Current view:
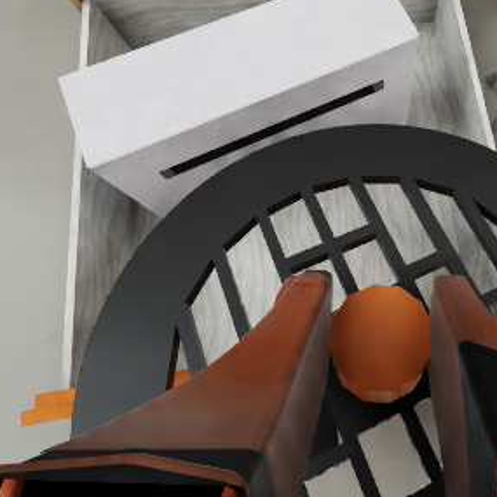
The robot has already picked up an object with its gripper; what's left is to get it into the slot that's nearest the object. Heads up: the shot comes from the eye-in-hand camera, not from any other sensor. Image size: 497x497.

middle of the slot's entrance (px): [278, 127]
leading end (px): [284, 143]
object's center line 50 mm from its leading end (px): [344, 274]
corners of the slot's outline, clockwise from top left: [169, 168], [375, 83], [375, 92], [176, 175]
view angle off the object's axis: 54°
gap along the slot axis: 14.5 mm
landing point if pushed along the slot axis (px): [268, 108]
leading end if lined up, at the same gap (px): [293, 160]
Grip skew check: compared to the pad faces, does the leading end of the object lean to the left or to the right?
left
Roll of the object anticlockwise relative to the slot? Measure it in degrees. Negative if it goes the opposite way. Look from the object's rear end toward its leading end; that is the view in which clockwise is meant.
-5
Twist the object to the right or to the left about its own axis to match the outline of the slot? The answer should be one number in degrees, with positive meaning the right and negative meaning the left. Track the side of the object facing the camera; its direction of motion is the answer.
-5
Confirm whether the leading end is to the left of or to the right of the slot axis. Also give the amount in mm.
left, 0.3 mm
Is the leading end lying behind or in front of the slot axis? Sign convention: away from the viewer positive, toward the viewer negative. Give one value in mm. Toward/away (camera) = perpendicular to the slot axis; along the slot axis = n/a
-16.2
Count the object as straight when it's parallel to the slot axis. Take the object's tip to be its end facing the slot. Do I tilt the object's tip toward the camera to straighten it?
Yes.
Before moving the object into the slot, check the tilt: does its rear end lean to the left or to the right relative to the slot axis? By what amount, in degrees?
left, 1°
